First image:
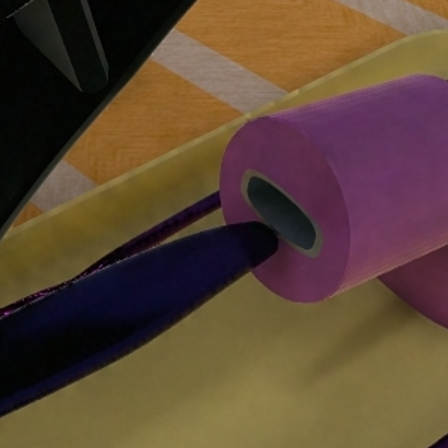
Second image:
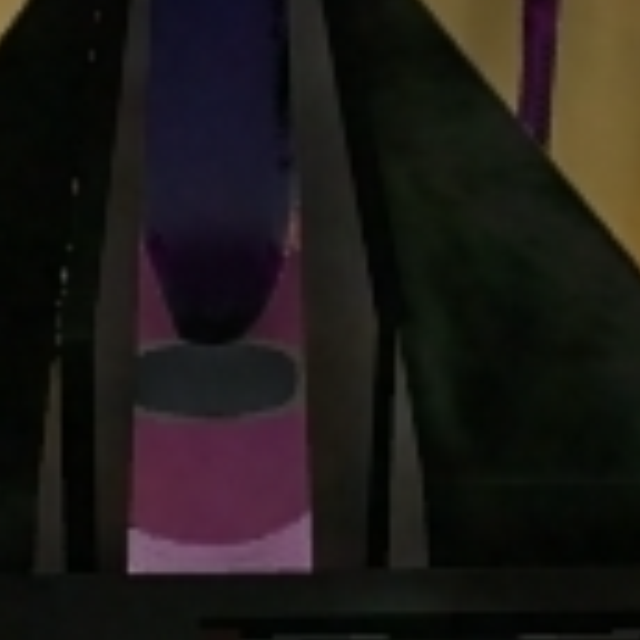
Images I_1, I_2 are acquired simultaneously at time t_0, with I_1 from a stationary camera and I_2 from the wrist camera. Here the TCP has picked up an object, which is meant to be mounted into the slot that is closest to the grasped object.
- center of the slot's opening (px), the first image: (280, 212)
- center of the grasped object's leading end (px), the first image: (273, 232)
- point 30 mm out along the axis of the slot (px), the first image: (152, 258)
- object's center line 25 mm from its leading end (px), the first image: (165, 285)
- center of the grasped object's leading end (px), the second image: (211, 336)
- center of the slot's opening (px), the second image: (211, 379)
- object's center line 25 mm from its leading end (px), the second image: (210, 228)
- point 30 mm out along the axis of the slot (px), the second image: (201, 295)
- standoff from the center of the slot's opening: 0.3 mm
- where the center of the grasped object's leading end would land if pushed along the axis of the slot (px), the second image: (211, 337)
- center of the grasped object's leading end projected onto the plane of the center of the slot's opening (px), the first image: (274, 231)
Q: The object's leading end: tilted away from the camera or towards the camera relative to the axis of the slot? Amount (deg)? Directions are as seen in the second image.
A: 9° towards
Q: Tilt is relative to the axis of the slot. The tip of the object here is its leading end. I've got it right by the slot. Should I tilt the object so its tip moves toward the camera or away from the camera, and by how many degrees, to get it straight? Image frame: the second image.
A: Tip away from the camera, 9°
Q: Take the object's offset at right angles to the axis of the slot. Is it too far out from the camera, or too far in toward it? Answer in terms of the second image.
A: Too far out from the camera, 4.8 mm.
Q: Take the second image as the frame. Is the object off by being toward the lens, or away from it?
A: Away from the lens, 4.8 mm.
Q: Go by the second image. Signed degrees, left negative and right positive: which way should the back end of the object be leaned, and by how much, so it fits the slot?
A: -3°
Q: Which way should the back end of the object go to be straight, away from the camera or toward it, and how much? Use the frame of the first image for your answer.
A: Toward the camera, 8 degrees.
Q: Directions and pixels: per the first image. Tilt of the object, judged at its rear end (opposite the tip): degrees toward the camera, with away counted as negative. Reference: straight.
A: -8°
